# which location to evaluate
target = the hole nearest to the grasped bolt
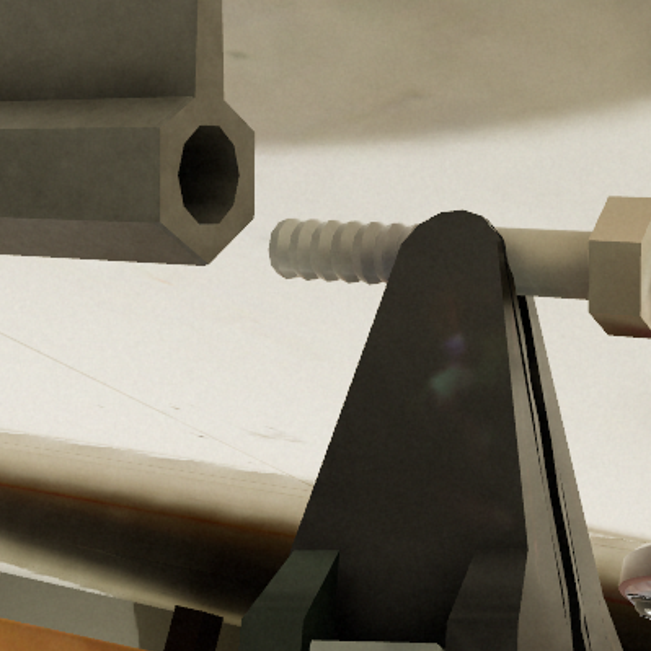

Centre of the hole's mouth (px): x=209, y=175
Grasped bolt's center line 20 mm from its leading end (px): x=494, y=259
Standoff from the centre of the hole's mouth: 8.3 mm
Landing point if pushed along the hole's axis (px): x=207, y=244

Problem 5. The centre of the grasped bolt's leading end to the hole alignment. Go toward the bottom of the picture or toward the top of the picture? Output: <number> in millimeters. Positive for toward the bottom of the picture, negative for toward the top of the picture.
-6.3

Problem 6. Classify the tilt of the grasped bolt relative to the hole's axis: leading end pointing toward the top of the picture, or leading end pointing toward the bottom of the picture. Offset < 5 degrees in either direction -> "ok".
ok

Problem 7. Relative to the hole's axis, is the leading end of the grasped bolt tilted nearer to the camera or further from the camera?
Nearer

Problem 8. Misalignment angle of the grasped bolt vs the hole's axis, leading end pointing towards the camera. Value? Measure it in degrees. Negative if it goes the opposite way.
4
